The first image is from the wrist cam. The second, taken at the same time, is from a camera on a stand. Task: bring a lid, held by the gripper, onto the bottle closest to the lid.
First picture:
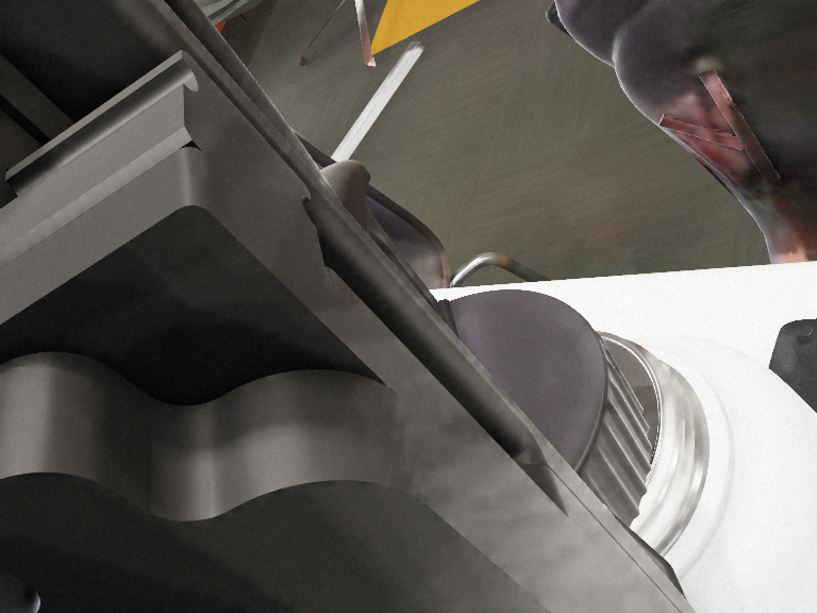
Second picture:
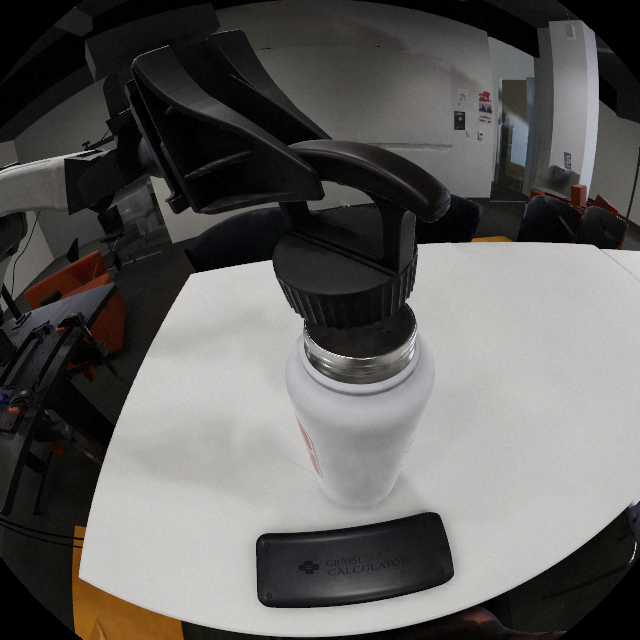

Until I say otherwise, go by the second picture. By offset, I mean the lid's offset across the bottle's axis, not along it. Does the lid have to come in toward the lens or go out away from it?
in
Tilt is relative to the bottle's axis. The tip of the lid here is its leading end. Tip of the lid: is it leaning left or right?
Right.
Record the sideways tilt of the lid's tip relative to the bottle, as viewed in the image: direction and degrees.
Right, 4°
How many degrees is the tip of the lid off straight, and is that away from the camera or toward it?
12°, away from the camera
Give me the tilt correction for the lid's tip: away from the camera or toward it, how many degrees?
Toward the camera, 12°
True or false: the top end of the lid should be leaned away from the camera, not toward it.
True
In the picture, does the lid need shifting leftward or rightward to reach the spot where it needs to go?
It needs shifting rightward.
